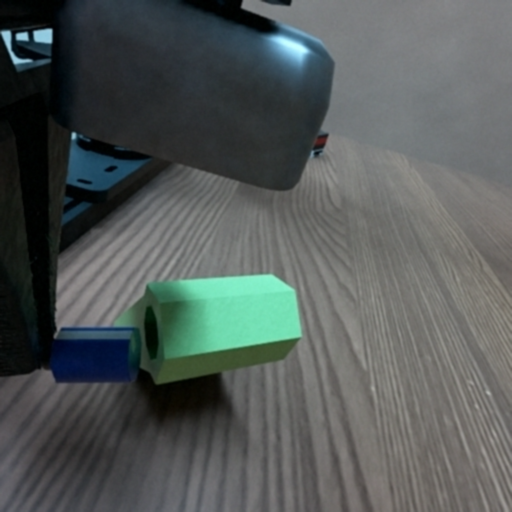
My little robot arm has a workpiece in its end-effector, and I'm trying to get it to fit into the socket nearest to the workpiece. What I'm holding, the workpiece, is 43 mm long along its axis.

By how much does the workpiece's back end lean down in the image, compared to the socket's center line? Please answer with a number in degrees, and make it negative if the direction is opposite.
-8
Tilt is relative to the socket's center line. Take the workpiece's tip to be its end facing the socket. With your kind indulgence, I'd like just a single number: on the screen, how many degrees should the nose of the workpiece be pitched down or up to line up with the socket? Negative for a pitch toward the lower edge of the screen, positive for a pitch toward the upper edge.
+8°
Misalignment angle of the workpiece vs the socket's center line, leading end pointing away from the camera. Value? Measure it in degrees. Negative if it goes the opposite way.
-25
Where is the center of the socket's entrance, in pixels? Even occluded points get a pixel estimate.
(150, 332)
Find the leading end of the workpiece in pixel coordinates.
(135, 353)
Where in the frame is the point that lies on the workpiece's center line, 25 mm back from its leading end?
(55, 354)
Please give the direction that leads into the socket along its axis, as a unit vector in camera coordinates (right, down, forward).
[0.87, -0.03, 0.49]
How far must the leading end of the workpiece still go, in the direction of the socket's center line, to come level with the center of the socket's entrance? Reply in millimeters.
5.4 mm
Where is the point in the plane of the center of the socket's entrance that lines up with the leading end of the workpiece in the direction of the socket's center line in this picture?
(152, 351)
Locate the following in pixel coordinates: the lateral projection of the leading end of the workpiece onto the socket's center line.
(134, 334)
